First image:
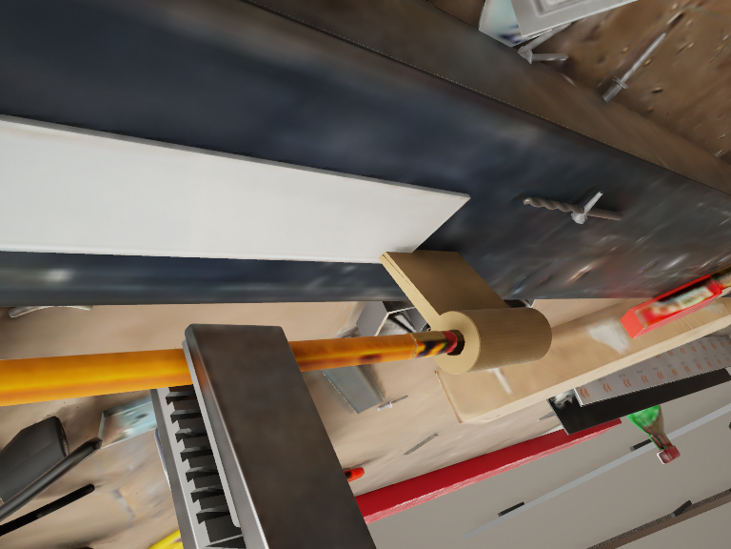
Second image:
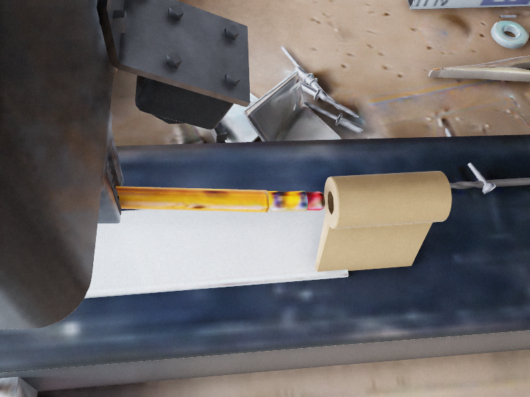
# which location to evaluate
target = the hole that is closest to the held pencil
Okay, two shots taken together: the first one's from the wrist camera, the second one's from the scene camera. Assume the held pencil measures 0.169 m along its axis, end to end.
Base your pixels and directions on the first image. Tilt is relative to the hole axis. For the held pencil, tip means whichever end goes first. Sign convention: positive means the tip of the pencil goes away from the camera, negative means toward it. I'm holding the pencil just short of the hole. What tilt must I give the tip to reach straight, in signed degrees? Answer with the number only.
-4.2
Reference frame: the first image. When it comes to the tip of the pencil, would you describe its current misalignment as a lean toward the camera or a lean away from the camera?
Away
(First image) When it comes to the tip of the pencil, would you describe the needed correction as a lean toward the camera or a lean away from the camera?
Toward
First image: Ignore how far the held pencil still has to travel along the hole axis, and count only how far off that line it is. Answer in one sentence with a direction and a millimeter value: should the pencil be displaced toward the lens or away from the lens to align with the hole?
It should be displaced 0.8 mm away from the lens.
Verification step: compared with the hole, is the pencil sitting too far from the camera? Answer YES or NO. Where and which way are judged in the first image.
NO
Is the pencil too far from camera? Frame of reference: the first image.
No
